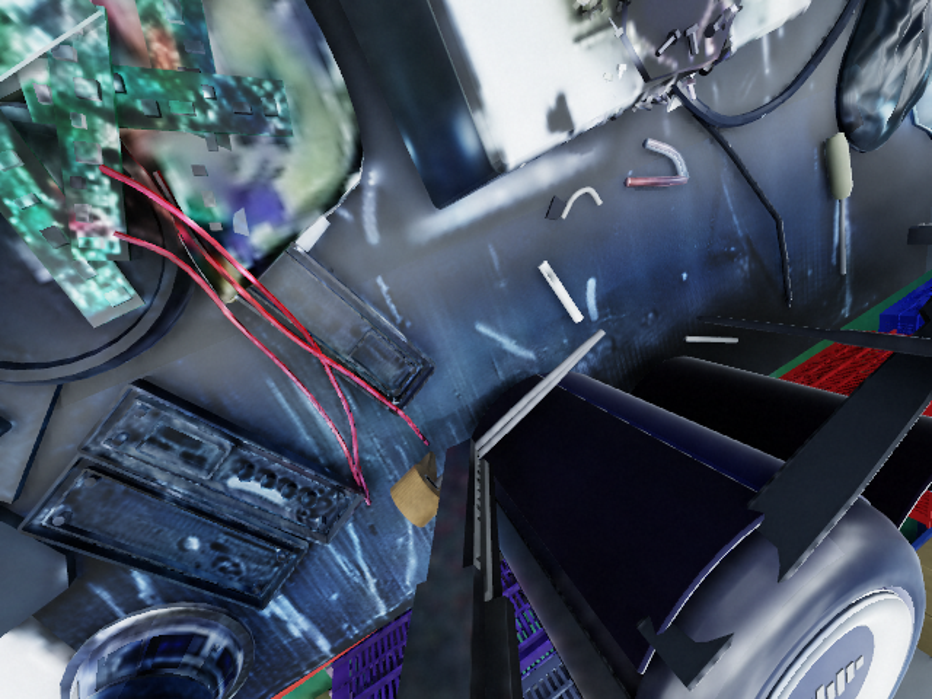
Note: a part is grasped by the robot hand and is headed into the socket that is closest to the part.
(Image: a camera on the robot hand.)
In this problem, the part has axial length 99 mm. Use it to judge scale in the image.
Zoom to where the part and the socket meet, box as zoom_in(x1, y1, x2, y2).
zoom_in(390, 400, 540, 550)
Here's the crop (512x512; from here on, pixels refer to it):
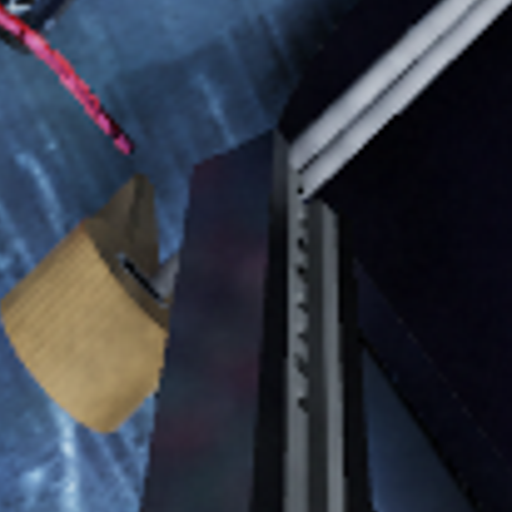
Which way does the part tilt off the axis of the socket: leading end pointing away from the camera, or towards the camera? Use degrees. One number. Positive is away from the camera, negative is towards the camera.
+4
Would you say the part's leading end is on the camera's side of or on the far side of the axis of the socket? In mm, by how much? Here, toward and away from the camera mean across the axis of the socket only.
Hard to tell from this view: somewhere between 8 mm to the camera's side and 5 mm to the far side. A closer look or another angle would help.
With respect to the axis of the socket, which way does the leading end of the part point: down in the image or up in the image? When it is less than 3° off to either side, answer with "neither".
neither
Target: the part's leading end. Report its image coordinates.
[165, 296]
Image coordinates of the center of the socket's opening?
[142, 280]
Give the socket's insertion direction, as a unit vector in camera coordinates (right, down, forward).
[-0.72, 0.68, -0.10]
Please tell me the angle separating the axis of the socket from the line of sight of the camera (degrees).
77°
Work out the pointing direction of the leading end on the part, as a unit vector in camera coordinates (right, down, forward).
[-0.73, 0.69, -0.02]
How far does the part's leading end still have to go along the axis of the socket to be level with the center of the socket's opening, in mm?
1 mm
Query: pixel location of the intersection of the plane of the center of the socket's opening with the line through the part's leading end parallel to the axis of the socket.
[157, 304]
